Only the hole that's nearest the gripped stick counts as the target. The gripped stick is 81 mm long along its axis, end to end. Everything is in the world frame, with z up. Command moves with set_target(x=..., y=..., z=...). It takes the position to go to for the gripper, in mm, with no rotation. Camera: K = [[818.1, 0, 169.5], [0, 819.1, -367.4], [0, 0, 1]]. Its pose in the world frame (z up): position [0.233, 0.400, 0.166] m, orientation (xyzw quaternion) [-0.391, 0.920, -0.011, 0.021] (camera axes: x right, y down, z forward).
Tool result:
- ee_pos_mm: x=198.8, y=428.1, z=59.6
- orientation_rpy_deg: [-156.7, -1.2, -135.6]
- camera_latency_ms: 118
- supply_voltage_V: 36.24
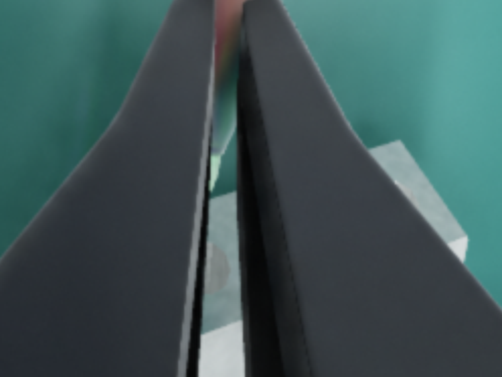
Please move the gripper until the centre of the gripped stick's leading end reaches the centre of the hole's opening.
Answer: set_target(x=190.7, y=436.9, z=58.9)
